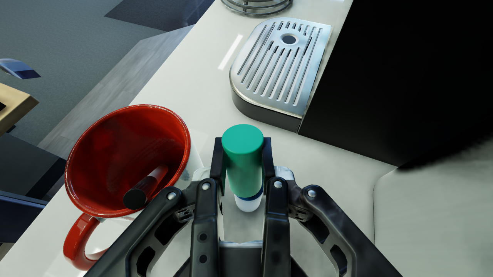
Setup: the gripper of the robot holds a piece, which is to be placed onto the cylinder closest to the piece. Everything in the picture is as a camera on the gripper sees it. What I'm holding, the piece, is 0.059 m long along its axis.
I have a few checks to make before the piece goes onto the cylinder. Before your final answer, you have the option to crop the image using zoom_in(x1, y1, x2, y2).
zoom_in(190, 120, 290, 220)
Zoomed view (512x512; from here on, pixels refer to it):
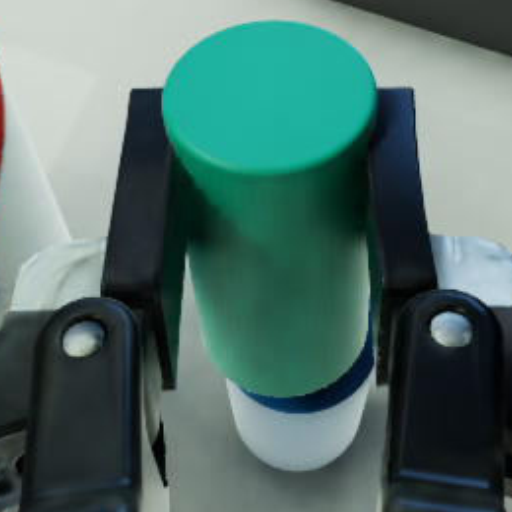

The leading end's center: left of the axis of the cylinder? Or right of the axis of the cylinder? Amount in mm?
Left, 3 mm

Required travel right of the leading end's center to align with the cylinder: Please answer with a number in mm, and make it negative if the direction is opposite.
+3

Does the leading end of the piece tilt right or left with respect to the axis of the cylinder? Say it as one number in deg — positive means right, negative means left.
+1

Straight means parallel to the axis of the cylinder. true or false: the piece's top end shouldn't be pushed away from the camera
true

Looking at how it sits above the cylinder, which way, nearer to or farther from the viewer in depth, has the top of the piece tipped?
Away from the viewer
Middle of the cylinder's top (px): (298, 329)
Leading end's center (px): (284, 322)
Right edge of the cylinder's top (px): (381, 327)
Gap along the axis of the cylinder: 4 mm
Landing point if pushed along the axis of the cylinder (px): (284, 329)
